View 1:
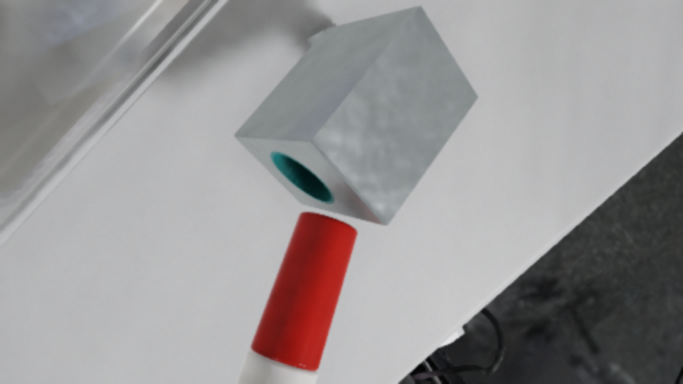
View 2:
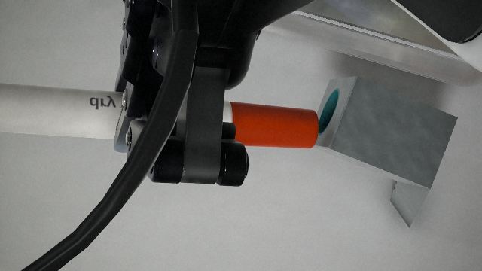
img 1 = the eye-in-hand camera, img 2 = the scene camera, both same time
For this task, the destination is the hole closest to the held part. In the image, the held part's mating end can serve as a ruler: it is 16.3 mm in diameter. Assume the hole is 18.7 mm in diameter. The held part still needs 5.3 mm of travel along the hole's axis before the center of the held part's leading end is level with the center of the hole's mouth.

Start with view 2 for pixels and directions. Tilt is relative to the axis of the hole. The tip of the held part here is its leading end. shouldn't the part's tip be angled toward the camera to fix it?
yes
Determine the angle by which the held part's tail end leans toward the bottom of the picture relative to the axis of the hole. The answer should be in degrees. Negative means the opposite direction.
17
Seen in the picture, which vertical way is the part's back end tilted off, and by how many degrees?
Down, 17°
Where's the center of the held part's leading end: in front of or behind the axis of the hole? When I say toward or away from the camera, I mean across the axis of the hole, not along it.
In front
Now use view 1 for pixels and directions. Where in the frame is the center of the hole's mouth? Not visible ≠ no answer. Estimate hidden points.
[301, 178]
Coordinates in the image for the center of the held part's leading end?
[329, 221]
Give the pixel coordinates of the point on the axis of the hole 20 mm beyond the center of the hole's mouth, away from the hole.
[253, 239]
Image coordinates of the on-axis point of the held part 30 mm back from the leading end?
[290, 339]
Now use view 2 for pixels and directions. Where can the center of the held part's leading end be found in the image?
[312, 129]
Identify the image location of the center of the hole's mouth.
[328, 111]
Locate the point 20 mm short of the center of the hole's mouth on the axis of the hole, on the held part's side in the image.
[282, 93]
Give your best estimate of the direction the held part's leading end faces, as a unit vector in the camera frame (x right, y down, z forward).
[0.96, 0.06, 0.28]
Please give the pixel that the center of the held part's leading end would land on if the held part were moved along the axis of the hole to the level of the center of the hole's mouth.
[324, 134]
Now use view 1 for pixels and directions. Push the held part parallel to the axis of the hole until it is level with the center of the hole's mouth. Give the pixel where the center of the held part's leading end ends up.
[341, 205]
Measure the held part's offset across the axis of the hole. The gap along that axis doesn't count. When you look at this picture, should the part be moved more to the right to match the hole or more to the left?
left
